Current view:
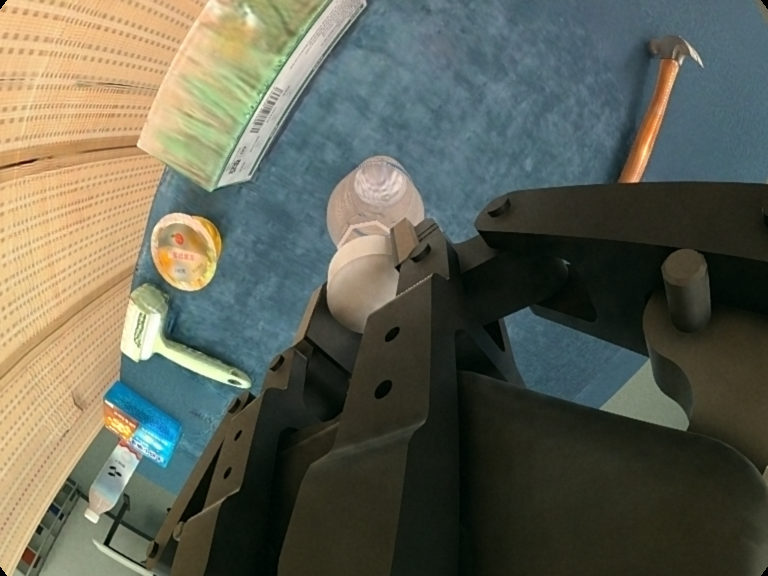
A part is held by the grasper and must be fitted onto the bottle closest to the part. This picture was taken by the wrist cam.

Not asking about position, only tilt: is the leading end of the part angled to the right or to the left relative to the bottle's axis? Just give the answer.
left

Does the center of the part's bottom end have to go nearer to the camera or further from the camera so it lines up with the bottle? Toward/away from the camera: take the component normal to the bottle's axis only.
nearer

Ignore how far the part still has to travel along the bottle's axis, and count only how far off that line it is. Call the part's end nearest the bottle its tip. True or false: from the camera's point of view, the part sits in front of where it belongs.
False

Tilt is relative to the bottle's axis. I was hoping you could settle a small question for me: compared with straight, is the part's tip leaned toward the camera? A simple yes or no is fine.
Yes
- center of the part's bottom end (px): (372, 275)
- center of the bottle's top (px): (369, 252)
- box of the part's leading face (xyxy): [328, 235, 416, 310]
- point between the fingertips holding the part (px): (377, 281)
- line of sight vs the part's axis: 32°
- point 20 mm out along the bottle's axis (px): (366, 273)
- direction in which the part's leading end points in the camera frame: [-0.11, -0.55, 0.83]
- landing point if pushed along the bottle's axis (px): (374, 262)
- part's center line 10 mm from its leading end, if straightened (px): (371, 288)
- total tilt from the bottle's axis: 11°
